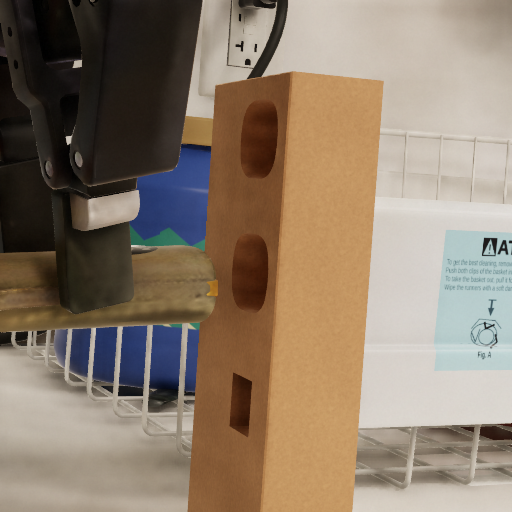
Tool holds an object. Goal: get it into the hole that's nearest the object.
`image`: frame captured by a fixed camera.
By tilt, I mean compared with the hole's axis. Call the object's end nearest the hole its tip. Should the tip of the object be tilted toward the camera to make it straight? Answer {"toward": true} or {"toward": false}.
{"toward": true}
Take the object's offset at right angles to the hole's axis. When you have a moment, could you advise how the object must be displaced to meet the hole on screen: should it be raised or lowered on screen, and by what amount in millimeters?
Raised, 5 mm
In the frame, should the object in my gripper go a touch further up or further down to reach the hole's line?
up
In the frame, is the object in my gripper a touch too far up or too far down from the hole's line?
down
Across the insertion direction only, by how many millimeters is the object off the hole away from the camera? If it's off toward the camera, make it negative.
+4 mm
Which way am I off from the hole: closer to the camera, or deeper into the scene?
Deeper into the scene.
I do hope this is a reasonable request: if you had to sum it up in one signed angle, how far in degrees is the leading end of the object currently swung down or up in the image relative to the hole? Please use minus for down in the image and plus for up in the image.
+4°
